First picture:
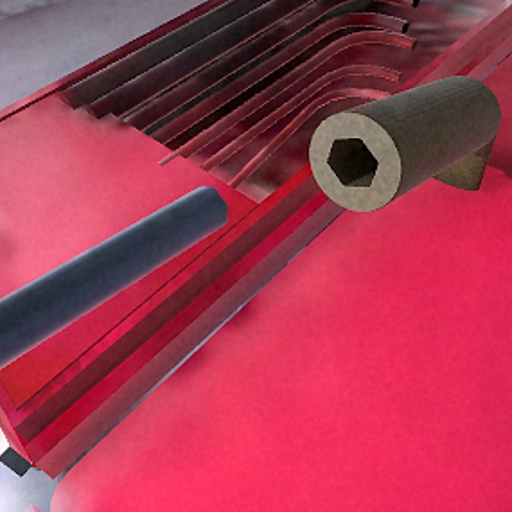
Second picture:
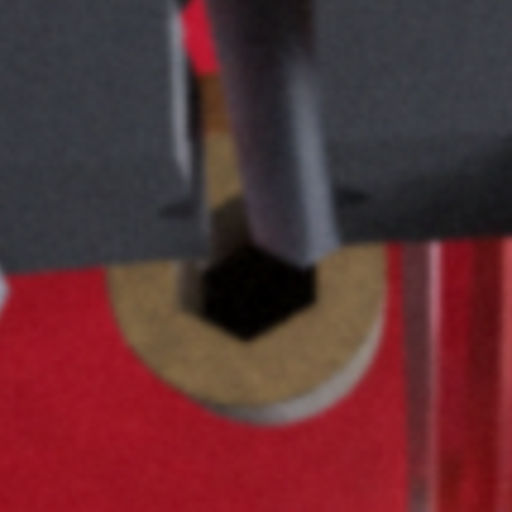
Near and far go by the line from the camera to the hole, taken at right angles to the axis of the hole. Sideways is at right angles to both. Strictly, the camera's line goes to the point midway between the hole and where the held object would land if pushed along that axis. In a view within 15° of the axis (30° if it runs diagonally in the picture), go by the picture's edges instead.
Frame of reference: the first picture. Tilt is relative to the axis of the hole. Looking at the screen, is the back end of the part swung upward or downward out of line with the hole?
downward
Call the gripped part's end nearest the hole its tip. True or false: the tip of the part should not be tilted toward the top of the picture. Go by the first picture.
True
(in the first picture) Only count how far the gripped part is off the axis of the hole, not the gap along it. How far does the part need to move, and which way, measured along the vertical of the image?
2.5 mm toward the bottom
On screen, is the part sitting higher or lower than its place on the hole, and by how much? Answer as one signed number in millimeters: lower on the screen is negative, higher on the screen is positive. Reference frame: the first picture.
+2.5 mm
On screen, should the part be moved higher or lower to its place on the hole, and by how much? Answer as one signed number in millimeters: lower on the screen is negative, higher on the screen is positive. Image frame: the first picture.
-2.5 mm
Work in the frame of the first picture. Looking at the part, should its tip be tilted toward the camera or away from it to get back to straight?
away
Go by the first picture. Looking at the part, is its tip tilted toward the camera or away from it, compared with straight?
toward
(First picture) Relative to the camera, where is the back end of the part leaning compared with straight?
Away from the camera
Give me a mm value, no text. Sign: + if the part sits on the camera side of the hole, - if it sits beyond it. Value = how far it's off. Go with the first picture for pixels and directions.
-3.4
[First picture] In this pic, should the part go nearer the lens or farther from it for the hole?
Nearer
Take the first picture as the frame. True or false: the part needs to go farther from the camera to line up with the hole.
False
